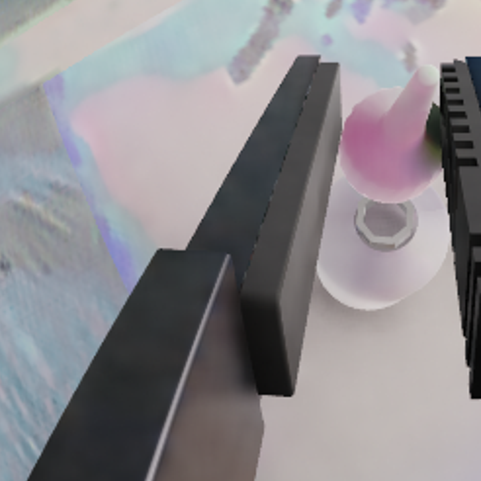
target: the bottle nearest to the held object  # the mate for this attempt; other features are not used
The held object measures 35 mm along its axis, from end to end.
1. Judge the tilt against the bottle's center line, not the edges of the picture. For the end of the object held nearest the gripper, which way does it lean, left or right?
right

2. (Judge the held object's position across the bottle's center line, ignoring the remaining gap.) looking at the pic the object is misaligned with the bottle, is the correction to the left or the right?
to the left

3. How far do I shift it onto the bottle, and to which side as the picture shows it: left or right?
0.7 mm to the left

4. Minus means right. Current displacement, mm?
-0.7 mm

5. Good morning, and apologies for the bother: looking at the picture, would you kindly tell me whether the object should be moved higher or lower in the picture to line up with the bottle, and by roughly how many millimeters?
Lower, by 2.6 mm

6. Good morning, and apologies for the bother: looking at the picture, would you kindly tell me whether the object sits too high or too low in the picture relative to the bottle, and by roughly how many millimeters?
Too high, by 2.6 mm

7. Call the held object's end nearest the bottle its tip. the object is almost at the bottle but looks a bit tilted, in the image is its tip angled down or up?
its tip is angled up.
